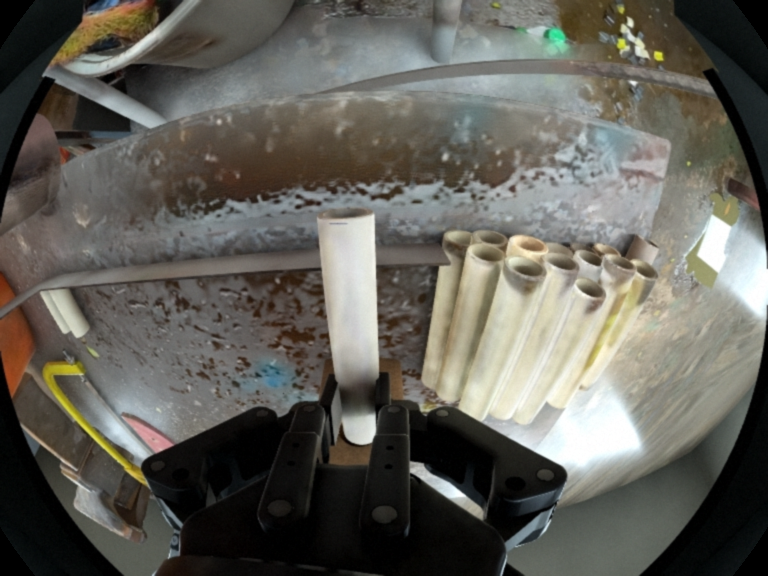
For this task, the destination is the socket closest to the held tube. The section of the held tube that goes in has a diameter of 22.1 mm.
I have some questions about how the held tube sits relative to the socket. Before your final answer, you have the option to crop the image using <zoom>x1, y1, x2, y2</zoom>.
<zoom>250, 300, 460, 510</zoom>
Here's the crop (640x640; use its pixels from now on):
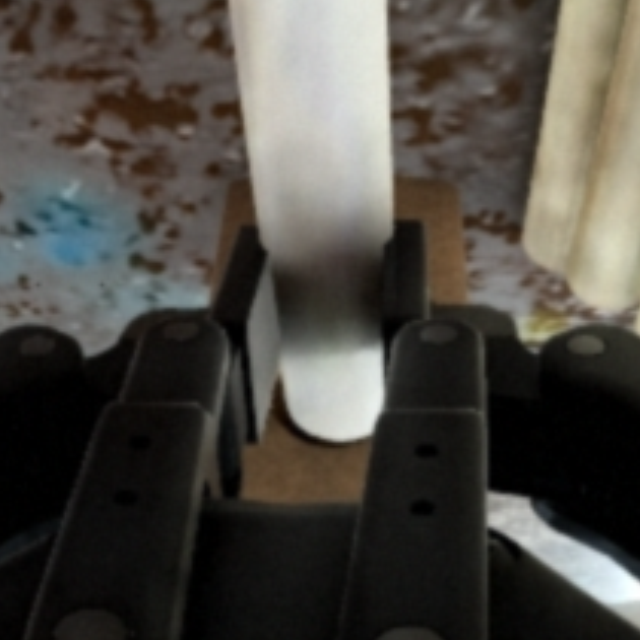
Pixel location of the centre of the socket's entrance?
(332, 385)
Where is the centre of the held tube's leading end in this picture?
(342, 397)
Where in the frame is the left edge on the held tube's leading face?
(286, 402)
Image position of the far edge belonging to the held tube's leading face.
(338, 356)
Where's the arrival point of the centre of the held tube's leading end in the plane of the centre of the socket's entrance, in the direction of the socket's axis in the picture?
(343, 408)
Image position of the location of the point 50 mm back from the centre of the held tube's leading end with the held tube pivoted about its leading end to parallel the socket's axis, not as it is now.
(334, 299)
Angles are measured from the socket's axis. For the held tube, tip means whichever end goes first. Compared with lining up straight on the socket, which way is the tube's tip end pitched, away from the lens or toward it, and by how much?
Toward the lens, 20.8°
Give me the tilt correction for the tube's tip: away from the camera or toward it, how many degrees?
Away from the camera, 20.8°
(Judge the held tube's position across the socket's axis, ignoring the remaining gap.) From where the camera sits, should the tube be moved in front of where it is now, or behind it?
behind
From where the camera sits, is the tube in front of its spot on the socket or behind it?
in front
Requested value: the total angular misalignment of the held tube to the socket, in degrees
20.8 degrees
